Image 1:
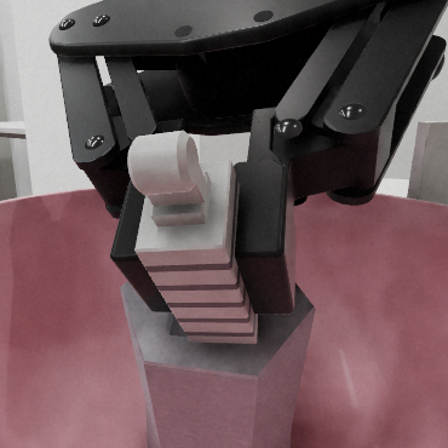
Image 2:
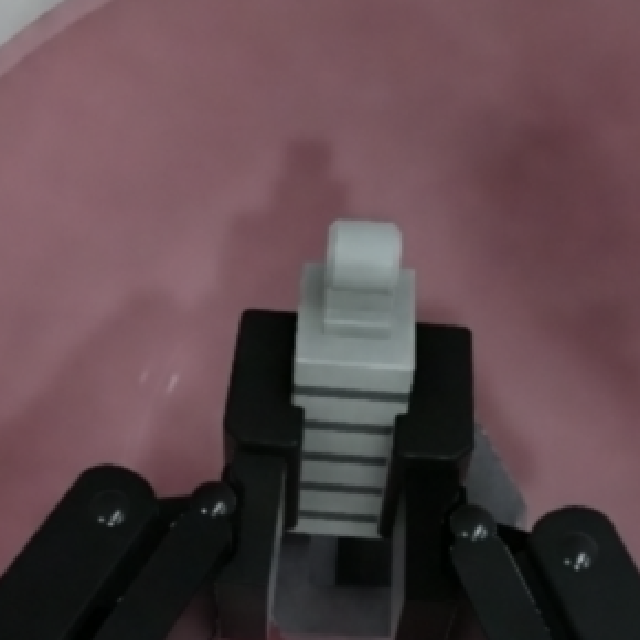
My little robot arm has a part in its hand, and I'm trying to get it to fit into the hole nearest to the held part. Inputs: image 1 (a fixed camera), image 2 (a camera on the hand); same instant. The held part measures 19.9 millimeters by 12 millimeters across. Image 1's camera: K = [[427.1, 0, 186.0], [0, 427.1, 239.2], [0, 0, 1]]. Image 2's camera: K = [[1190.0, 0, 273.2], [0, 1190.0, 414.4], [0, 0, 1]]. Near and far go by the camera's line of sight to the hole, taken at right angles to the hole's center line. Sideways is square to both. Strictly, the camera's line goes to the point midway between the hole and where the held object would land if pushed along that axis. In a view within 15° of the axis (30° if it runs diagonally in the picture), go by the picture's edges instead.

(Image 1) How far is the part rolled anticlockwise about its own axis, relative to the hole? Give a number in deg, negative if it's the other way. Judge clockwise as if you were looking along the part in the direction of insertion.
1
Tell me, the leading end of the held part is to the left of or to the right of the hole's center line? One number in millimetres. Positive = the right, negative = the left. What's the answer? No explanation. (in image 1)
2
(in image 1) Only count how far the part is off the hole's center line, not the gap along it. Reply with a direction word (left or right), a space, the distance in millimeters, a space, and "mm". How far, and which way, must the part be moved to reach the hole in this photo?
left 2 mm
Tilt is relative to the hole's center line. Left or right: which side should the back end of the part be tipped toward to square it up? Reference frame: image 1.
Right
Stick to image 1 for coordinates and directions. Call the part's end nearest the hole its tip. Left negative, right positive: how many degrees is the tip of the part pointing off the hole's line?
12°
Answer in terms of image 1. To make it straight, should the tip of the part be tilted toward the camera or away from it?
The tip should be tilted 18° toward the camera.
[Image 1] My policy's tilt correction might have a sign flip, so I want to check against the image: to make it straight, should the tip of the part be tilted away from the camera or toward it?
The tip should be tilted toward the camera.
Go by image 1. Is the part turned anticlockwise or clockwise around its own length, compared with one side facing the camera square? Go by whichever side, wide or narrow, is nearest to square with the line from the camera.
clockwise
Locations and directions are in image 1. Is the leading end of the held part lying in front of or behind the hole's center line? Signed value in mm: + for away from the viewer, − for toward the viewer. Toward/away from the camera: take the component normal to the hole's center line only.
-3
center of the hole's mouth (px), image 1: [213, 295]
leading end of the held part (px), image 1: [226, 291]
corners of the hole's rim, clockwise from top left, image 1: [190, 257], [251, 262], [242, 344], [168, 334]
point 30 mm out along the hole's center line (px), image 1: [210, 163]
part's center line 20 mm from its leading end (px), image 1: [199, 234]
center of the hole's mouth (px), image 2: [366, 500]
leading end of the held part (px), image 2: [339, 466]
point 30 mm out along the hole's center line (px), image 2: [334, 427]
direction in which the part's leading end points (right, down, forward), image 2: [-0.02, 0.61, 0.80]
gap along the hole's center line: 5 mm
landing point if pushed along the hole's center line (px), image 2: [344, 477]
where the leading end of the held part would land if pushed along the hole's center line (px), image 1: [226, 308]
